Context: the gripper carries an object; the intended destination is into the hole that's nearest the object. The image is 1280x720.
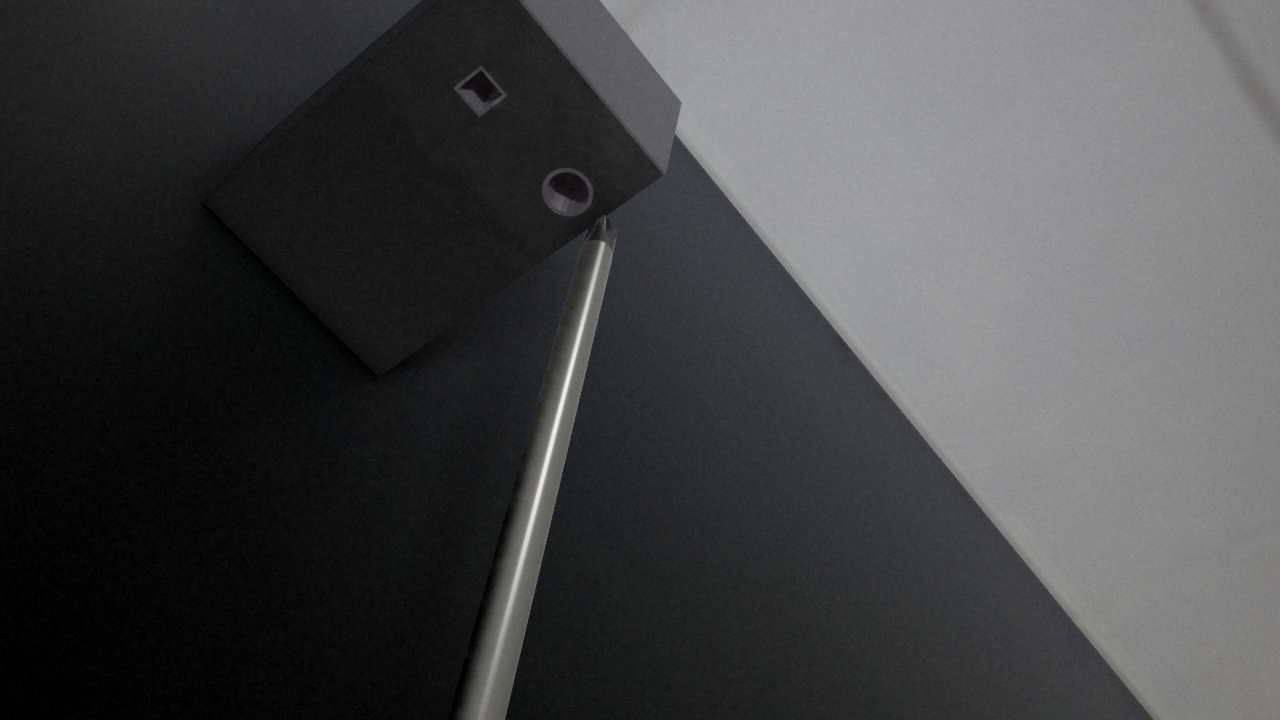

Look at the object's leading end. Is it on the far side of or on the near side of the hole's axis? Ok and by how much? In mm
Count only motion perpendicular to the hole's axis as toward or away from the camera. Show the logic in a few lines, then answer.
Leading end at (605, 218), hole at (567, 192)
Gap along the axis ≈ 1.5 mm
Pushed straight in, it lands at (606, 214)
Its miss has a component of 8.5 px to the far side
Scale that way ≈ 5.35 px/mm
Offset = 8.5 / 5.35 = 1.6 mm
Final answer: 1.6 mm to the far side
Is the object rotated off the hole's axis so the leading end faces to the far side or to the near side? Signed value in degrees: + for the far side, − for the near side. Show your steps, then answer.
Leading end at (605, 218)
50 mm back along its center line: (562, 381)
If it were straight, that would be at (558, 373)
The difference has a component of 5.1 px to the far side
At about 6.14 px/mm, that's 5.1 / 6.14 = 0.8 mm
Its tail end leans asin(0.8 / 50) = 1° that way, so its leading end points to the near side
Final answer: -1
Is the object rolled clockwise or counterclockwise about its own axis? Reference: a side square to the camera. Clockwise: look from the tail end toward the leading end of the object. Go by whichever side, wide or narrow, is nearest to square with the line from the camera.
Clockwise
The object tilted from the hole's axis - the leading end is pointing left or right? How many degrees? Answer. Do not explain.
1° left
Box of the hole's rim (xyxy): [546, 172, 588, 212]
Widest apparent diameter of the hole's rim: 43 px
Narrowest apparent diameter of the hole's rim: 39 px
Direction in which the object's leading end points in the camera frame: [0.09, -0.54, 0.84]
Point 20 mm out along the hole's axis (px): (547, 244)
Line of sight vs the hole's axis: 26°
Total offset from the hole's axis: 7.6 mm
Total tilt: 1°
